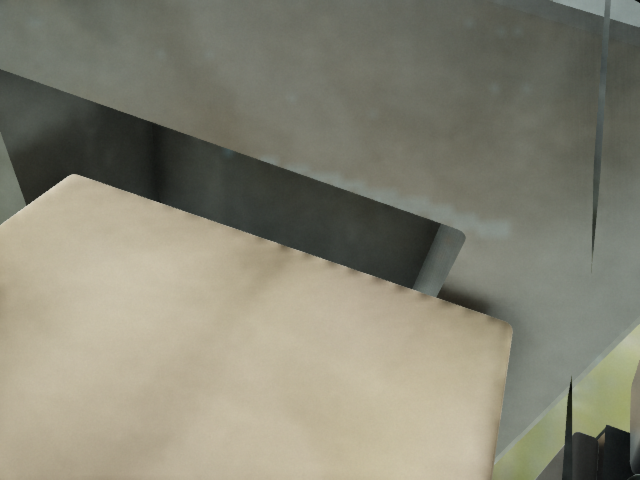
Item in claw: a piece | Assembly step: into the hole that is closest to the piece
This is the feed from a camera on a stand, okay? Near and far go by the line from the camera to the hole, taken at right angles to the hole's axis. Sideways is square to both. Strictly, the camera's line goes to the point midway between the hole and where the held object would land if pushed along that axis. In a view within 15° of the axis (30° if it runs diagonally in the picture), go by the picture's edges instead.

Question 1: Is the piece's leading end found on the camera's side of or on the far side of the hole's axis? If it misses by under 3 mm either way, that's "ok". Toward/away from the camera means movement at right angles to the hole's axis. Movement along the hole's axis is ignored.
far side
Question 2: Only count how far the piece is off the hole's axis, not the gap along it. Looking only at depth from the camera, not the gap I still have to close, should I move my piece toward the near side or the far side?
Toward the near side.
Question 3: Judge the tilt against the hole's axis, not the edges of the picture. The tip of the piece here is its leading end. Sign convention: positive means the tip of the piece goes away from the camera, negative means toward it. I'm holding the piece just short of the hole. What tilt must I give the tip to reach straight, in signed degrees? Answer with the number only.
-10
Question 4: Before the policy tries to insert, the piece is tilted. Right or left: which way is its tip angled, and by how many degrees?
Right, 5 degrees
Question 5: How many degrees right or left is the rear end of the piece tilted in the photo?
5° left.
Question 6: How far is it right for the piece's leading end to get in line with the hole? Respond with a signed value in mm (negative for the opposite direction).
-13.6
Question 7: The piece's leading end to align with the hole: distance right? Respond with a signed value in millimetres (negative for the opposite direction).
-13.6
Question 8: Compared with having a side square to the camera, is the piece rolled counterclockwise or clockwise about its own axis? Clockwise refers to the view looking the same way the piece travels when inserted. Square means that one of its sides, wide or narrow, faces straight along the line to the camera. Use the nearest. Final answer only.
counterclockwise
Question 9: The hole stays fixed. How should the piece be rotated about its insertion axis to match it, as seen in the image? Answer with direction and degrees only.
clockwise 4 degrees
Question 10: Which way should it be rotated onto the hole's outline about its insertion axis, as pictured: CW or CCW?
CW
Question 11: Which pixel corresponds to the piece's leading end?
(259, 386)
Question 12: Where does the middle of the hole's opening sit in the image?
(210, 291)
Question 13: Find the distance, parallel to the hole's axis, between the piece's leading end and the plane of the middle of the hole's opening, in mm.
7.2 mm
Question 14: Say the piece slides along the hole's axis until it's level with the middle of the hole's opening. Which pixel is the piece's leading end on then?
(276, 349)
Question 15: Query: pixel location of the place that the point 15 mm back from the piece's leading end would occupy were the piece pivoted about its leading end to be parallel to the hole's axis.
(217, 477)
